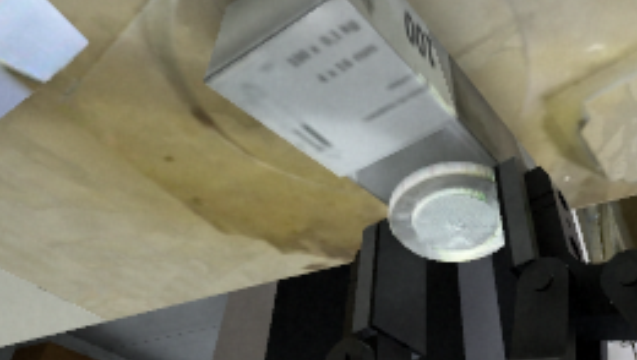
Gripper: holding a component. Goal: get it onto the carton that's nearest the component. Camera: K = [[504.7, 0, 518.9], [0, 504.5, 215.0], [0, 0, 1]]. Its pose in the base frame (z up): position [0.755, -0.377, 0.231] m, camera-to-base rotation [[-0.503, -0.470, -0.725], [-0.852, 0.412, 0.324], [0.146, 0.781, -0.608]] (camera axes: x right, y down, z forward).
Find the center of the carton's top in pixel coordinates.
(457, 199)

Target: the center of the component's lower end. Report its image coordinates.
(456, 209)

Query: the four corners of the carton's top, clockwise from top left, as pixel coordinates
(339, 172), (452, 109), (553, 221), (460, 262)

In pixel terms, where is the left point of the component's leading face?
(389, 214)

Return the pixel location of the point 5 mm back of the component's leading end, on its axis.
(456, 221)

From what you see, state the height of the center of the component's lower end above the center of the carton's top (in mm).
7.2 mm

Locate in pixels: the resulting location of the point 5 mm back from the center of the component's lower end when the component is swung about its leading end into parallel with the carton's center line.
(457, 222)

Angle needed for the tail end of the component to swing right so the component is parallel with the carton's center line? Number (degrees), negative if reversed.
2

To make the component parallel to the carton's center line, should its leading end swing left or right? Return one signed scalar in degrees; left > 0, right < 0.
2

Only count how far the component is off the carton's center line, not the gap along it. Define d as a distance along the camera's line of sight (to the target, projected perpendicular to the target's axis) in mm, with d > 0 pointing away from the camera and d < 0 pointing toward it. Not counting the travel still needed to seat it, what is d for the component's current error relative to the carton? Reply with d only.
-3.9

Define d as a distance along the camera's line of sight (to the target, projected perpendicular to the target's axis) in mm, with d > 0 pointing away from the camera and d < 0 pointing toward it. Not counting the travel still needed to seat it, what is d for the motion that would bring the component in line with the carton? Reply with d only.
3.9

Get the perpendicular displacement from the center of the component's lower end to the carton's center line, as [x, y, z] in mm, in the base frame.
[-3.6, 1.7, 0.0]

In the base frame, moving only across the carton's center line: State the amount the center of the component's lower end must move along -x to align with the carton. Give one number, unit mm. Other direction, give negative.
3.6

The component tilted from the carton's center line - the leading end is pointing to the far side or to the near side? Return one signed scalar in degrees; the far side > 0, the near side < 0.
5

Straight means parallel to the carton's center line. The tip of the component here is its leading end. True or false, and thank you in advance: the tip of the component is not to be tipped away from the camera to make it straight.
True

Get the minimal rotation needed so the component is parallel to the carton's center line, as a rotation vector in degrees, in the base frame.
[-1, -5, 0]
